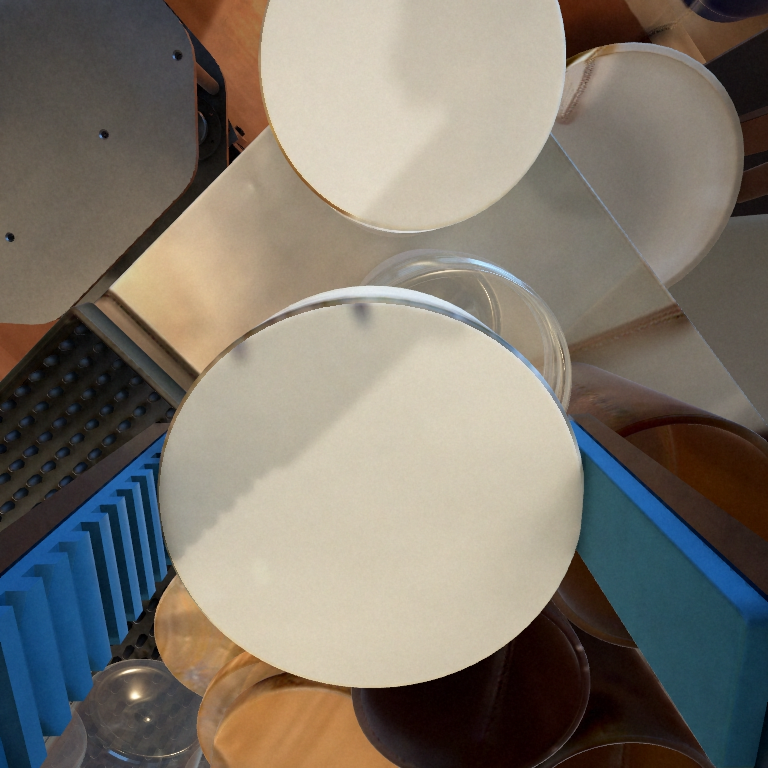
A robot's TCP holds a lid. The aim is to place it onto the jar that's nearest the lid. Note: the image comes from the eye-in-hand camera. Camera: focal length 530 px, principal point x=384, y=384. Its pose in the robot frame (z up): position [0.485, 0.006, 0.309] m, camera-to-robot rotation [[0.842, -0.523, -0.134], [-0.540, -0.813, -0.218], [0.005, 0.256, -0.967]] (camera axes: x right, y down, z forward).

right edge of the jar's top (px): x=572, y=362
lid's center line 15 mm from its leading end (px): x=371, y=496
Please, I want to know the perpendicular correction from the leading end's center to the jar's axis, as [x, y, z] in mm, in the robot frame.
[18.1, -6.3, 0.0]
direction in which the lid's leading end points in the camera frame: [0.00, -0.25, 0.97]
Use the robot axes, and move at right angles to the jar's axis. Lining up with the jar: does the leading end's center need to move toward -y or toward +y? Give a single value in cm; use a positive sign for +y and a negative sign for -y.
-0.63
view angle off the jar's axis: 17°
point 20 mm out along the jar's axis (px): x=467, y=414
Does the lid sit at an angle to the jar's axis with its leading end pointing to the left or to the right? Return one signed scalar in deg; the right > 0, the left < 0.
0
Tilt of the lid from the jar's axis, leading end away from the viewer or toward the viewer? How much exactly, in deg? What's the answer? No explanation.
0°
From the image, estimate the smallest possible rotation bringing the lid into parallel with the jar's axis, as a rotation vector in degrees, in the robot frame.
[0, 0, 0]
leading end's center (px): x=373, y=458
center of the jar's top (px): x=454, y=388
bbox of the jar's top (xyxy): [336, 267, 572, 495]
